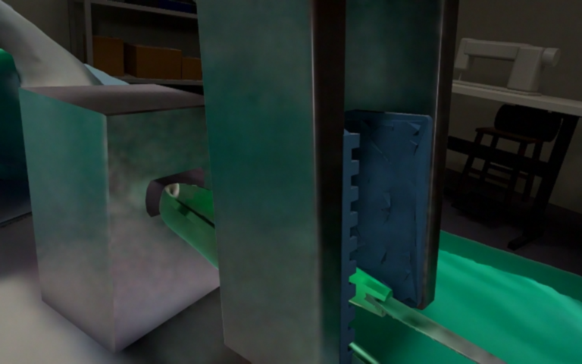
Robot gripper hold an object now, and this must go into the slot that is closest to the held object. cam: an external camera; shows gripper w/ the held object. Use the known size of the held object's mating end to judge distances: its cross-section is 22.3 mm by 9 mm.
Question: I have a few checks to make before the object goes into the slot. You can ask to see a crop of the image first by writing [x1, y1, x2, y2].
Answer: [60, 110, 230, 280]
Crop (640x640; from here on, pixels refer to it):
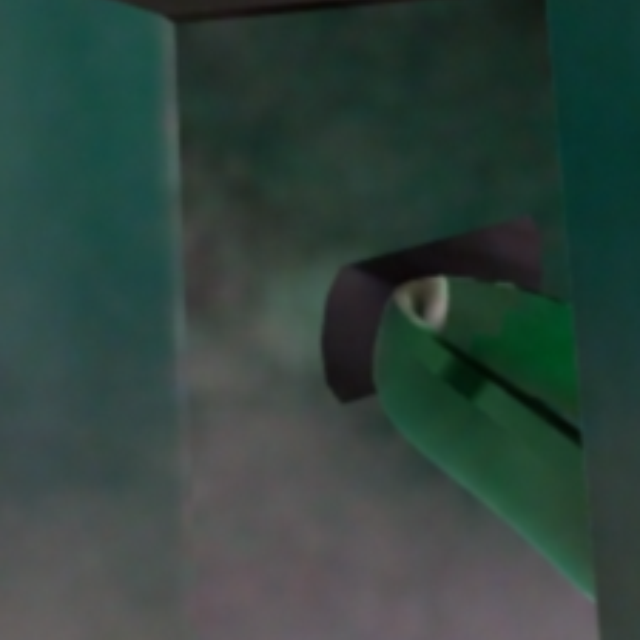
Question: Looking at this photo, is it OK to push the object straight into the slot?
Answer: No. Swing the object's rear end 6.3° toward the top of the picture and 13.0° away from the viewer, pivoting on its leading end. Twist it 7.9° anticlockwise, as seen from its rear end. Shift the object 2 mm toward the top of the picture and 3 mm away from the viewer. Then guide it straight in.
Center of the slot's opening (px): (440, 305)
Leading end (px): (427, 321)
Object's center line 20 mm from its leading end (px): (551, 404)
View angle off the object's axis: 34.9°
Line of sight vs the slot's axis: 47.5°
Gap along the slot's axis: 2 mm
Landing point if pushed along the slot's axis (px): (409, 314)
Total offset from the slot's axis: 4 mm
